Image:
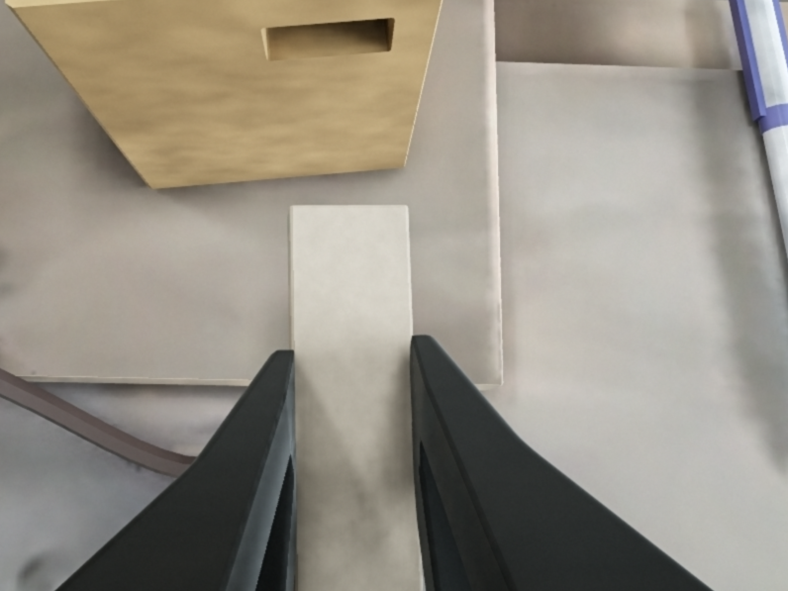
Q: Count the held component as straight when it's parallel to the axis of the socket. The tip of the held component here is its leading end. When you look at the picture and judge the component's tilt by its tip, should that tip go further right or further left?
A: The tip should go further left.
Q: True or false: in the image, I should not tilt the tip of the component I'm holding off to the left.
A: False
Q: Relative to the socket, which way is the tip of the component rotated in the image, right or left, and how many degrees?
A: Right, 4 degrees
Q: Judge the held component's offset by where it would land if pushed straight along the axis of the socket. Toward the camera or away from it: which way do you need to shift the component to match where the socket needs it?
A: Toward
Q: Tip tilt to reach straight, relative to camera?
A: 7° away from the camera.
